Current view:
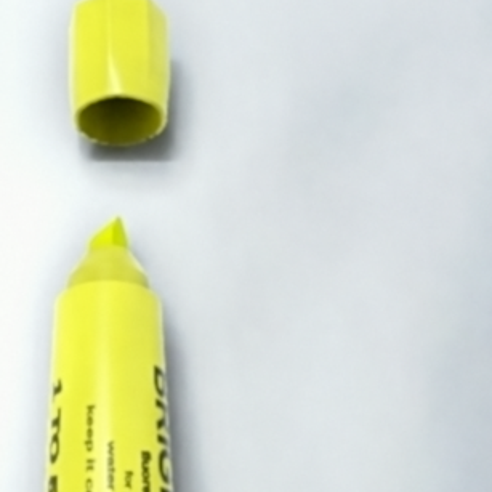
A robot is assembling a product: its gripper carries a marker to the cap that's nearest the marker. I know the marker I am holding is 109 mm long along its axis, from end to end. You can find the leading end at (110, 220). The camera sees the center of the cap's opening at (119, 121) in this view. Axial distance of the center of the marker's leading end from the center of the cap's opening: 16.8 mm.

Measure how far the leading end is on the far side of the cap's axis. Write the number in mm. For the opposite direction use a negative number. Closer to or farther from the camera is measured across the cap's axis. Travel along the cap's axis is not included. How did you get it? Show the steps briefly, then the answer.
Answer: Leading end at (110, 220), cap at (119, 121)
Gap along the axis ≈ 16.8 mm
Pushed straight in, it lands at (109, 135)
Its miss has a component of 13.9 px further from the camera
Scale that way ≈ 3.16 px/mm
Offset = 13.9 / 3.16 = 4.4 mm
So: 4.4
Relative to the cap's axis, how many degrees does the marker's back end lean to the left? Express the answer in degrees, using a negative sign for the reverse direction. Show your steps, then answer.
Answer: Leading end at (110, 220)
30 mm back along its center line: (111, 390)
If it were straight, that would be at (113, 399)
The difference has a component of 1.9 px to the left
At about 7.02 px/mm, that's 1.9 / 7.02 = 0.3 mm
Its back end leans asin(0.3 / 30) = 1° that way, so its leading end points to the right
So: 1
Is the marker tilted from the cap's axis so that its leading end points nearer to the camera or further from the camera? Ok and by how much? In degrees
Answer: 9° further
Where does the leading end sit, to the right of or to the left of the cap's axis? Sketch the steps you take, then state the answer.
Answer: Leading end at (110, 220), cap at (119, 121)
Gap along the axis ≈ 16.8 mm
Pushed straight in, it lands at (109, 135)
Its miss has a component of 10.2 px to the left
Scale that way ≈ 5.72 px/mm
Offset = 10.2 / 5.72 = 1.8 mm
So: Left
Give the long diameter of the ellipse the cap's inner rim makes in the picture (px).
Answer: 84
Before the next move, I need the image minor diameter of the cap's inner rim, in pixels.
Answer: 47
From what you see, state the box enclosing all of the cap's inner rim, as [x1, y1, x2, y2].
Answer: [77, 96, 161, 144]
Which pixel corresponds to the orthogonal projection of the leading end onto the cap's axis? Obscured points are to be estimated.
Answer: (121, 208)
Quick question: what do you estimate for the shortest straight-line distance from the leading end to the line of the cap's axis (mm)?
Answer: 4.7
